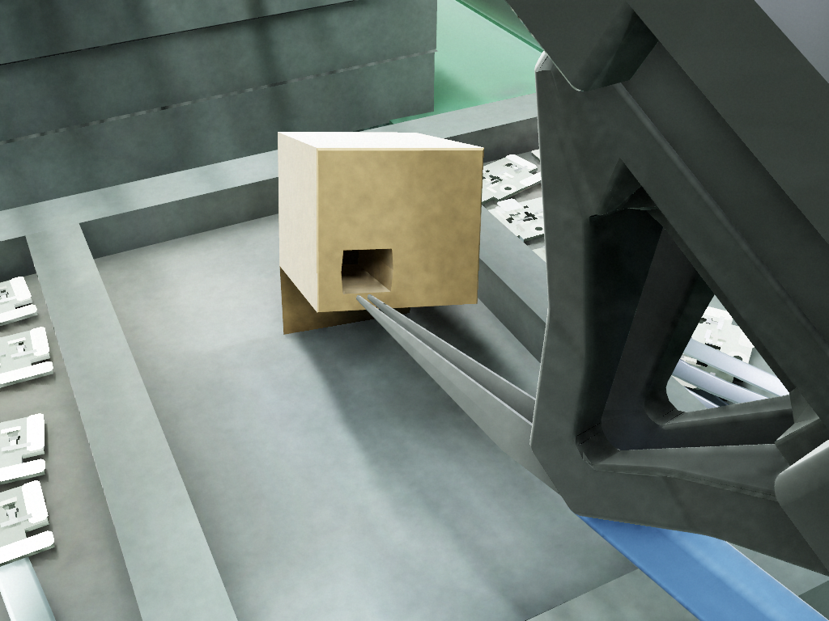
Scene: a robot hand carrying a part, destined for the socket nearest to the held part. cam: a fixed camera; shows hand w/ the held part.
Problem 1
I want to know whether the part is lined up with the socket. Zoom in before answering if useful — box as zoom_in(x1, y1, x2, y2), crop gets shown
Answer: zoom_in(300, 210, 470, 380)
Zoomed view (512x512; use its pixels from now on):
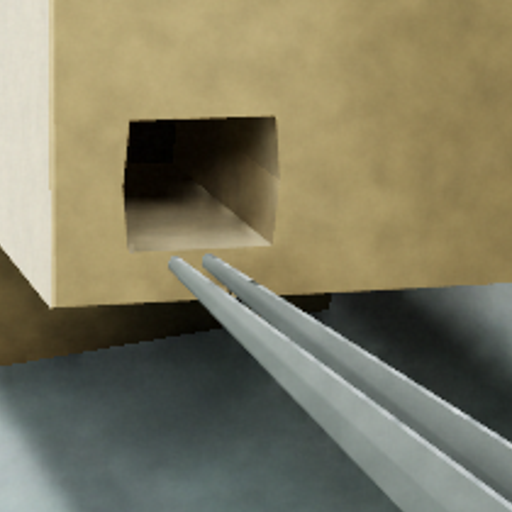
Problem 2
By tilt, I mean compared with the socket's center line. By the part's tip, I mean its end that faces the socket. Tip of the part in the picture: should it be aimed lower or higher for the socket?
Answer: lower
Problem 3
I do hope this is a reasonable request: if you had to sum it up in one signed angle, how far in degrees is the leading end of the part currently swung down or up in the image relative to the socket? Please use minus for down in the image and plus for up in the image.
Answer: +17°
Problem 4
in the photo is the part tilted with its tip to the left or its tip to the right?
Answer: left
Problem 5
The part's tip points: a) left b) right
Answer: a
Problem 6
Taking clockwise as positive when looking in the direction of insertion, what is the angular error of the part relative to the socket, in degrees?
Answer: 8°
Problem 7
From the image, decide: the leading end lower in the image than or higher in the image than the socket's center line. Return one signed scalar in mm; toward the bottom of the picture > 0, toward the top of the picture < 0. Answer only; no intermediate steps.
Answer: 4.1
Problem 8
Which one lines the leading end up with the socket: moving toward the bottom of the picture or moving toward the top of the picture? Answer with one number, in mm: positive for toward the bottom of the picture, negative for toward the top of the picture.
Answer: -4.1
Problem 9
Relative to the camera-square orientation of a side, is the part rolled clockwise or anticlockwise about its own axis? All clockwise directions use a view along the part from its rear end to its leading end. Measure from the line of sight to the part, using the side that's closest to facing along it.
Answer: Anticlockwise
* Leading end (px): (188, 260)
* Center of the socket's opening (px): (202, 184)
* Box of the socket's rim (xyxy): [122, 115, 280, 252]
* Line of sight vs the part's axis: 48 degrees
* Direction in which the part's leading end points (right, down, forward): [-0.61, -0.48, 0.63]
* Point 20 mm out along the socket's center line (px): (278, 246)
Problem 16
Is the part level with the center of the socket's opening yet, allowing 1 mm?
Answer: No
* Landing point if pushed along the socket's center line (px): (168, 241)
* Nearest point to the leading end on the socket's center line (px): (222, 201)
